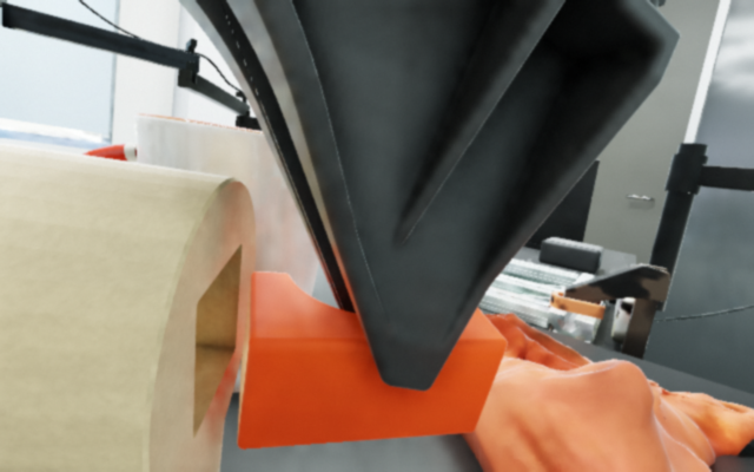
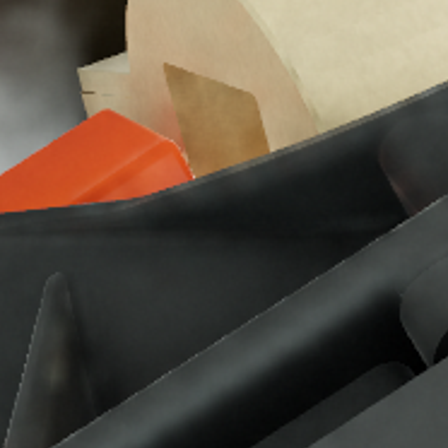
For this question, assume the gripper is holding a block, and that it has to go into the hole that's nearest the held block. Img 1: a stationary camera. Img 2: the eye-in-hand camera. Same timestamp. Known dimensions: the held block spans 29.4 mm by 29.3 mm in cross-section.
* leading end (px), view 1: [244, 353]
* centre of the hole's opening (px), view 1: [220, 331]
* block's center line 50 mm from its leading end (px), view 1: [434, 353]
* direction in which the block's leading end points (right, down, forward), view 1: [-0.94, -0.09, -0.32]
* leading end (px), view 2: [186, 203]
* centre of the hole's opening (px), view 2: [231, 179]
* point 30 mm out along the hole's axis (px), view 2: [29, 265]
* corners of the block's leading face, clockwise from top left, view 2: [107, 103], [175, 137], [273, 314], [195, 257]
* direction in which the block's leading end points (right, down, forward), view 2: [0.79, -0.51, 0.33]
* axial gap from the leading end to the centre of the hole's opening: 5 mm
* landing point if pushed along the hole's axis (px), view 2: [214, 191]
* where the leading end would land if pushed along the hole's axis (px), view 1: [224, 351]
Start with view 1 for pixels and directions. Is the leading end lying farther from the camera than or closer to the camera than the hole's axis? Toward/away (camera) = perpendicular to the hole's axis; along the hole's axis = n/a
farther
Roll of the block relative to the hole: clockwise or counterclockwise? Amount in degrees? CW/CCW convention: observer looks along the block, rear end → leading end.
counterclockwise, 2°
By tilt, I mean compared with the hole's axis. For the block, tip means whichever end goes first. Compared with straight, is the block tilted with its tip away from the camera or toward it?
It's tilted with its tip toward the camera.
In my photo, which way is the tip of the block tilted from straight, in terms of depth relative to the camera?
Toward the camera
